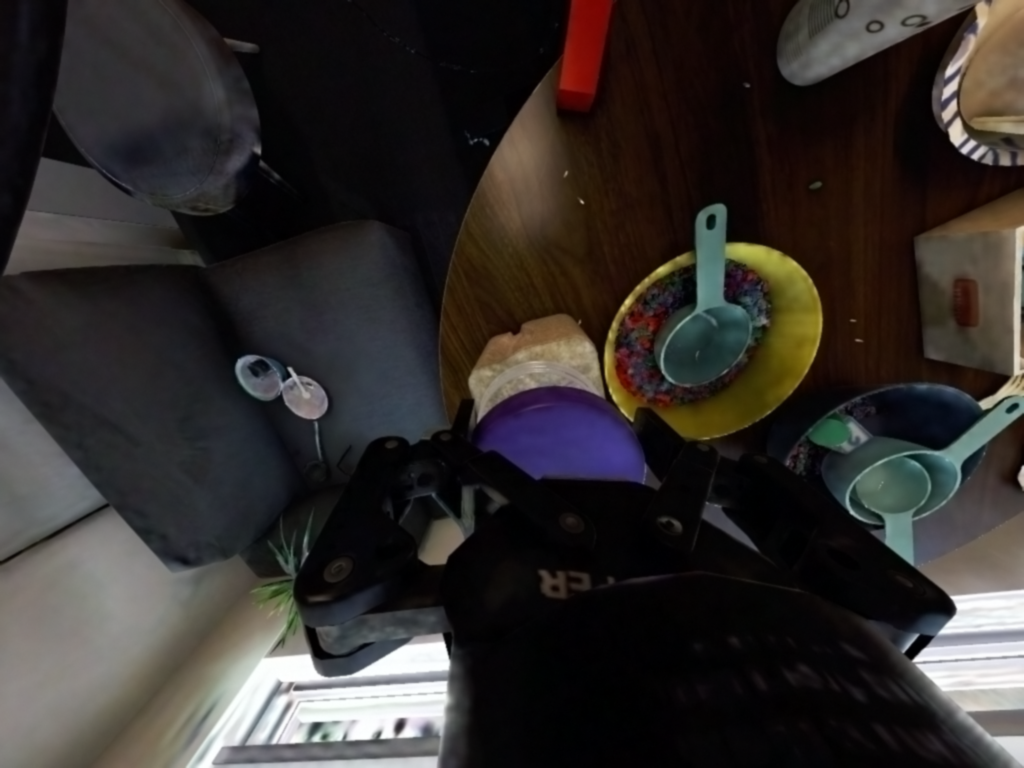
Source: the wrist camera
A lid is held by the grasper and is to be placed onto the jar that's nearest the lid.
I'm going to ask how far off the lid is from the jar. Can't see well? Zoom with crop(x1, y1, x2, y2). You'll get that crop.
crop(360, 300, 630, 570)
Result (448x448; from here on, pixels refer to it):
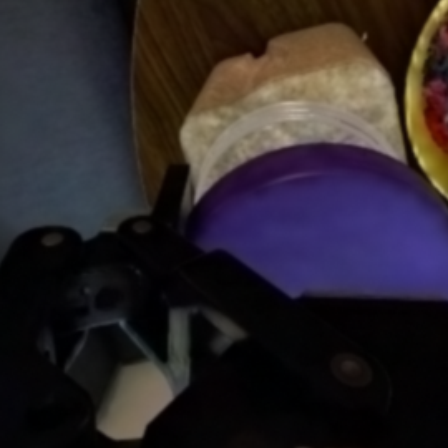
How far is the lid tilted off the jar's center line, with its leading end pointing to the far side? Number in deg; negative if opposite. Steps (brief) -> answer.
Leading end at (316, 270)
10 mm back along its center line: (320, 291)
If it were straight, that would be at (318, 289)
The difference has a component of 2.3 px to the far side
At about 2.6 px/mm, that's 2.3 / 2.6 = 0.9 mm
Its rear end leans asin(0.9 / 10) = 5° that way, so its leading end points to the near side
Final answer: -5
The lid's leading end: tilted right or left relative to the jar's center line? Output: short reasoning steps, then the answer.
Leading end at (316, 270)
10 mm back along its center line: (320, 291)
If it were straight, that would be at (318, 289)
The difference has a component of 1.9 px right
At about 3.18 px/mm, that's 1.9 / 3.18 = 0.6 mm
Its rear end leans asin(0.6 / 10) = 3° that way, so its leading end points left
Final answer: left
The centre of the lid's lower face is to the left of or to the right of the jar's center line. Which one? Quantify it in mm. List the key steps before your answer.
Leading end at (316, 270), jar at (301, 219)
Gap along the axis ≈ 35.8 mm
Pushed straight on, it lands at (310, 216)
Its miss has a component of 9.4 px right
Scale that way ≈ 2.49 px/mm
Offset = 9.4 / 2.49 = 3.8 mm
Final answer: right, 3.8 mm
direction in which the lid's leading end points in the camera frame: [-0.01, -0.44, 0.90]
